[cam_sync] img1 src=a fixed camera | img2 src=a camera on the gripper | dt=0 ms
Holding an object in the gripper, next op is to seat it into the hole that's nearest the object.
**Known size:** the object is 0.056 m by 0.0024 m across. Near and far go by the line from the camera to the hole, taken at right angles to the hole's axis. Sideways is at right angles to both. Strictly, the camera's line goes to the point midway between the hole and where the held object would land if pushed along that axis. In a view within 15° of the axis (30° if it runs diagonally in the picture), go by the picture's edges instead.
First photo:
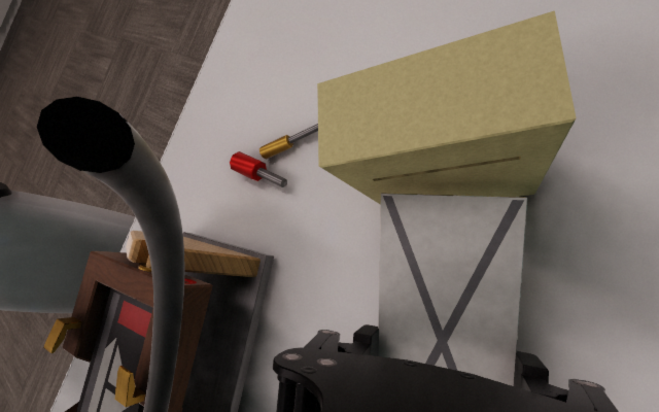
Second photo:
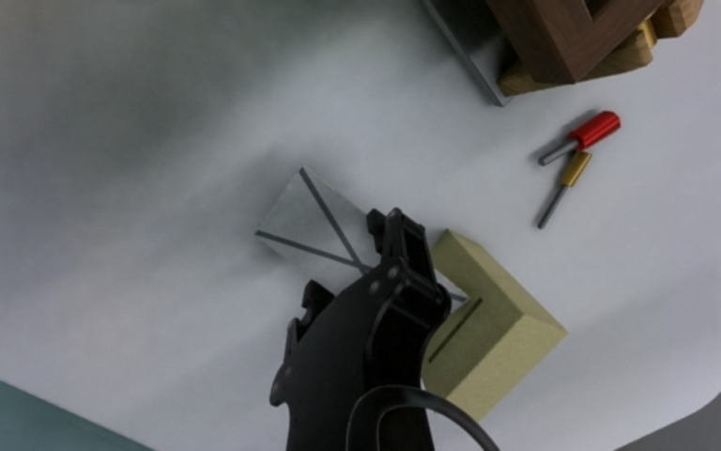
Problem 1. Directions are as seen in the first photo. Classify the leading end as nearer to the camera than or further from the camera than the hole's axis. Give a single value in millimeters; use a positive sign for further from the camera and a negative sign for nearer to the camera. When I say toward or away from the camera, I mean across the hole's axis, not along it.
4.4
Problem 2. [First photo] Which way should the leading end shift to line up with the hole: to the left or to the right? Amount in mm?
Left, 2.3 mm
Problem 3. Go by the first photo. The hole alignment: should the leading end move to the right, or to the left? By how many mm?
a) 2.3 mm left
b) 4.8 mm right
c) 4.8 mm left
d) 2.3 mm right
a
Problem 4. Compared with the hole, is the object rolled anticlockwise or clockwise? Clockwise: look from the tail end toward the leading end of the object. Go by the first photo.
Clockwise
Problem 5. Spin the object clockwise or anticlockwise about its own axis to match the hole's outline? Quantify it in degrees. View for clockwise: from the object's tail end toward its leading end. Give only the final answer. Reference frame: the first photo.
Anticlockwise, 5 degrees
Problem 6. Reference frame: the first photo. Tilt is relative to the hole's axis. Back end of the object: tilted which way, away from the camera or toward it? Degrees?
Away from the camera, 18°
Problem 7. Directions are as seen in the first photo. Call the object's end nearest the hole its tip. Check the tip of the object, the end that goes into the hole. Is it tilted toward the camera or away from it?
Toward the camera
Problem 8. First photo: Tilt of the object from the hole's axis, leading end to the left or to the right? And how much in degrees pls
Right, 8 degrees
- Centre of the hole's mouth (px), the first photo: (440, 169)
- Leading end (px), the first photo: (448, 195)
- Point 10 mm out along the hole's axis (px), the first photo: (442, 193)
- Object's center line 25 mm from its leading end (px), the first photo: (446, 254)
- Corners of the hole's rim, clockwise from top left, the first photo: (371, 179), (521, 156), (520, 159), (374, 181)
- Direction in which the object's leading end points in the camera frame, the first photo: [0.00, -0.99, -0.12]
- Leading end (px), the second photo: (437, 324)
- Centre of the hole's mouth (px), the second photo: (453, 331)
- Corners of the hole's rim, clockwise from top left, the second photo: (480, 296), (483, 300), (429, 364), (427, 359)
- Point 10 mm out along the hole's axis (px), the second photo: (441, 327)
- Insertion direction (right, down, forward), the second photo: [0.86, 0.38, 0.34]
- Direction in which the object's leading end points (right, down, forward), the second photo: [0.78, 0.61, 0.12]
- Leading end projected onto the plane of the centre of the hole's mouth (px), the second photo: (449, 328)
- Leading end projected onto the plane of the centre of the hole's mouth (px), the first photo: (446, 172)
